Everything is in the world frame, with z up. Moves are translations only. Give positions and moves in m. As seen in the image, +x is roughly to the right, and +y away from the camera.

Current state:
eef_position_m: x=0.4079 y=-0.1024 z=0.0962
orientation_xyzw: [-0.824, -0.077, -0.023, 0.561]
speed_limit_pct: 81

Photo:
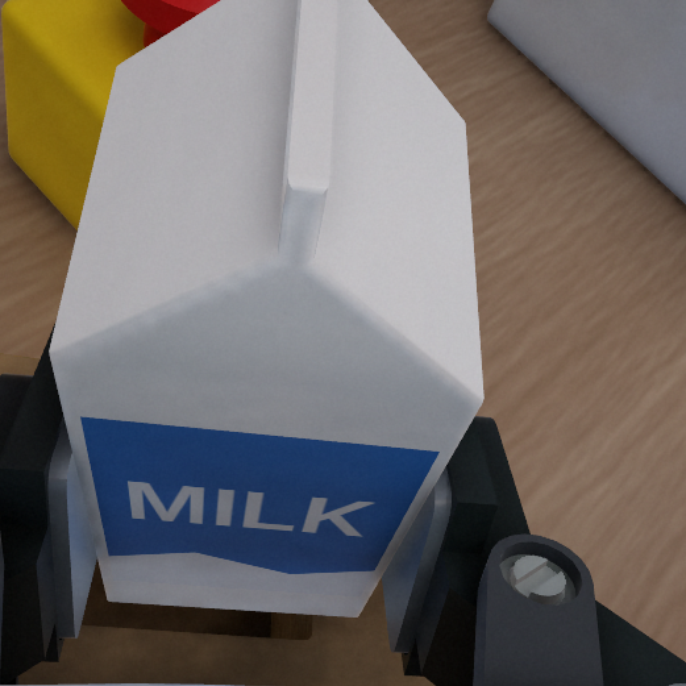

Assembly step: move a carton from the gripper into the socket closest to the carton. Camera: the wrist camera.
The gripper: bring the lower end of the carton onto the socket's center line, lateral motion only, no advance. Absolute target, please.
x=0.4019 y=-0.1028 z=0.0962
